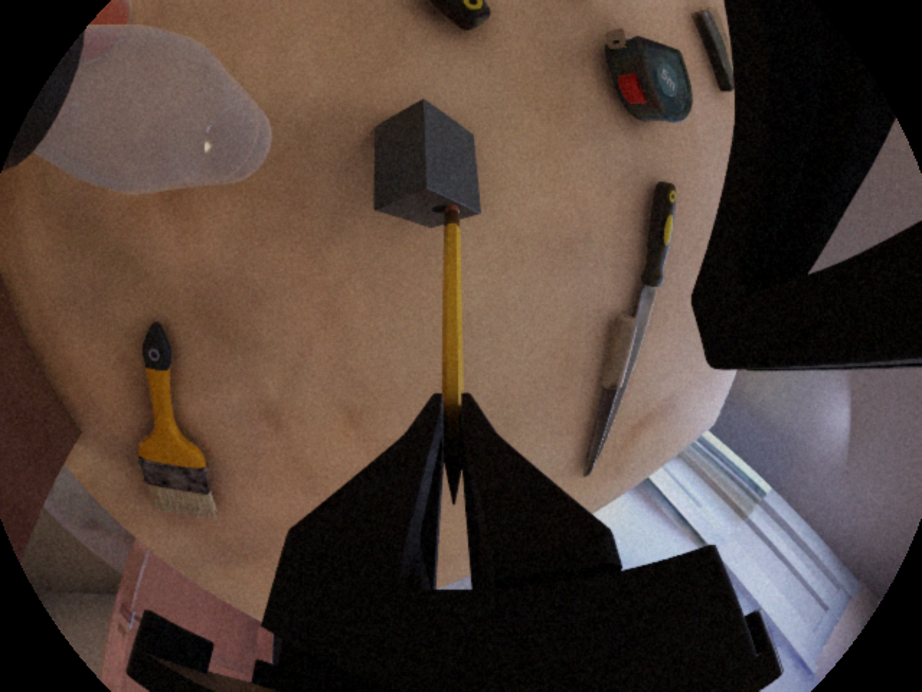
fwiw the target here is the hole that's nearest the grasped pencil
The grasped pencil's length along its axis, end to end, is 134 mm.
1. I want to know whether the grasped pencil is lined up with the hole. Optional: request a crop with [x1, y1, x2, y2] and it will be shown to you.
[390, 160, 540, 310]
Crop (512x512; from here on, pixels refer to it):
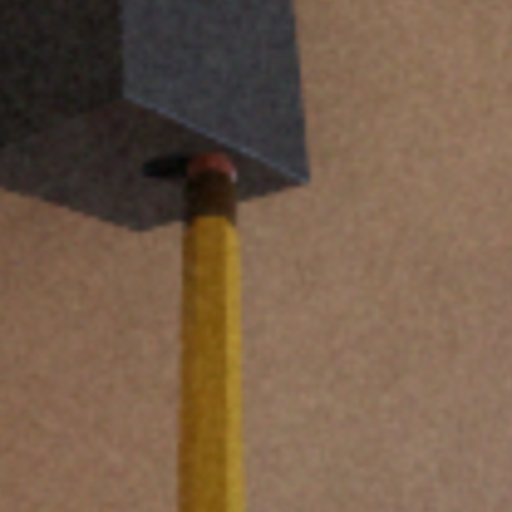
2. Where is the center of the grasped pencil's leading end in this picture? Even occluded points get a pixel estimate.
(210, 168)
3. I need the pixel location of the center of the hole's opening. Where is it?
(173, 167)
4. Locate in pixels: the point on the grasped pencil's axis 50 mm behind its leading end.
(210, 442)
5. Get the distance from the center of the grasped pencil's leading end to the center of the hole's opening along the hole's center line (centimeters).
0.42 cm
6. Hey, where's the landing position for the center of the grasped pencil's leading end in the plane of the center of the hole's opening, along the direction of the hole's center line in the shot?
(208, 142)
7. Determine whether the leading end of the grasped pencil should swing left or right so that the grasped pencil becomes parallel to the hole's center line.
Left
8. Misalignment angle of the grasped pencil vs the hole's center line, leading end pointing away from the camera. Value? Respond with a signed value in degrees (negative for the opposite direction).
27
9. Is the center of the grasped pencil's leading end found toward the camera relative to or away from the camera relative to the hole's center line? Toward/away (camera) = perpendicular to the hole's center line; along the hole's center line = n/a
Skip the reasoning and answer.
Toward
